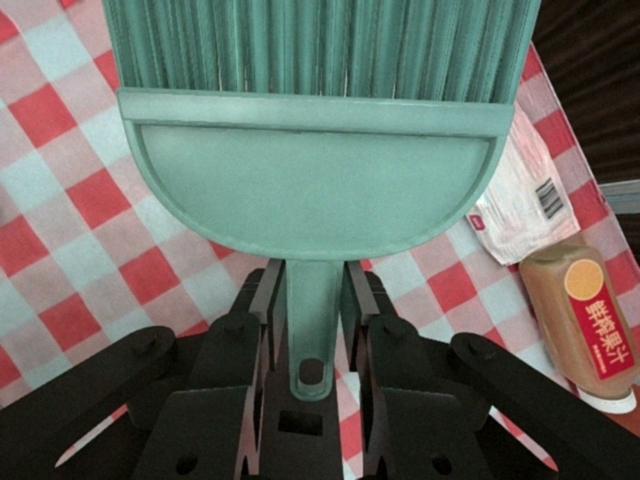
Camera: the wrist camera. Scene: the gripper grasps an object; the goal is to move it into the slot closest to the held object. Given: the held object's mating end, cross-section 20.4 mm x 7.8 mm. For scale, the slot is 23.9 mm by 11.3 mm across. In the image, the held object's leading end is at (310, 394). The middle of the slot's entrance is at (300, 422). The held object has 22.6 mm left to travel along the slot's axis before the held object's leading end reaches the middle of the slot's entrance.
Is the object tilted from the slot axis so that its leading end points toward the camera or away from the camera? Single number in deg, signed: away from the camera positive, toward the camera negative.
2
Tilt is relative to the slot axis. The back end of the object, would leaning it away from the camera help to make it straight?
Yes
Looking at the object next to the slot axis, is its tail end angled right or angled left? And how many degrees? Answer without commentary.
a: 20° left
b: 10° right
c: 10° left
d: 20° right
c
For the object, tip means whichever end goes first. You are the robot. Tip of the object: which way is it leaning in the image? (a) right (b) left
a
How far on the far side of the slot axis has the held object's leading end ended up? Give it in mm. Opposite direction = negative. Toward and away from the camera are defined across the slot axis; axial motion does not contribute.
-0.5
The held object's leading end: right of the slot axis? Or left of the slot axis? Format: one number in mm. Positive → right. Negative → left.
0.8
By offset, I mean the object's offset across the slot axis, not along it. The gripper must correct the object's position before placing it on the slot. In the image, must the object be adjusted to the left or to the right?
To the left
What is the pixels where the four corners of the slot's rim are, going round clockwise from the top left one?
(280, 409), (322, 414), (322, 436), (277, 431)
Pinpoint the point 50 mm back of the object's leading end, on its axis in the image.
(313, 312)
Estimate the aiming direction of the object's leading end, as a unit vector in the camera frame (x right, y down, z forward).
[-0.04, 0.93, 0.36]
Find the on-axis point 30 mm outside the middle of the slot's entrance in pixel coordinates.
(312, 382)
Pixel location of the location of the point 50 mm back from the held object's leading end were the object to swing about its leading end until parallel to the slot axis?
(333, 315)
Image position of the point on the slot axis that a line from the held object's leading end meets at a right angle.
(309, 393)
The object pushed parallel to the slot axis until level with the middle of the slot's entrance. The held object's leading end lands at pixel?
(302, 424)
